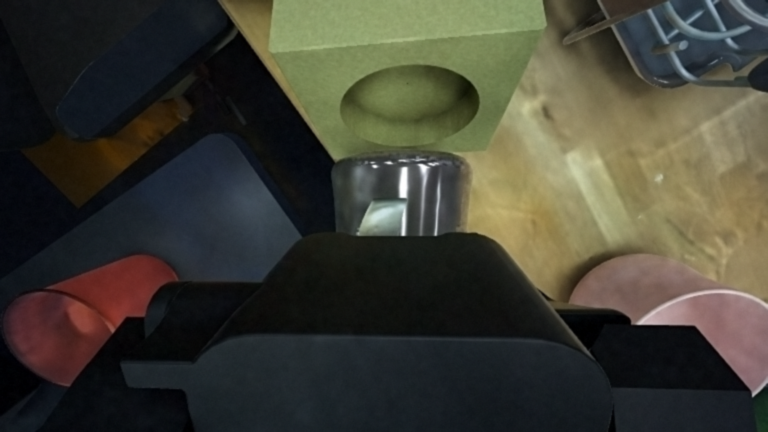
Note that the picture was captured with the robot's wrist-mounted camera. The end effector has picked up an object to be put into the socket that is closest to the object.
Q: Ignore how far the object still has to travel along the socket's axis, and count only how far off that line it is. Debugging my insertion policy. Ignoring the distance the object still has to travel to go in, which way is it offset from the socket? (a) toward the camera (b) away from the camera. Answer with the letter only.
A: a

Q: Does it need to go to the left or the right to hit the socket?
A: right

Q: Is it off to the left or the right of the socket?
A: left

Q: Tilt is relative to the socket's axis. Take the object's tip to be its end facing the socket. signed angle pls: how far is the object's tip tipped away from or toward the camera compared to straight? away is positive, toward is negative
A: -15°

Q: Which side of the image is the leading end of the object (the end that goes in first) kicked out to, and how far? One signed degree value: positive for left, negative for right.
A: -2°

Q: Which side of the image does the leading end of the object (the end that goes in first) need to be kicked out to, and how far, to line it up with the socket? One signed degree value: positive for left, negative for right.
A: 2°

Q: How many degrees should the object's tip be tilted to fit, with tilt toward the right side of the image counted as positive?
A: -2°
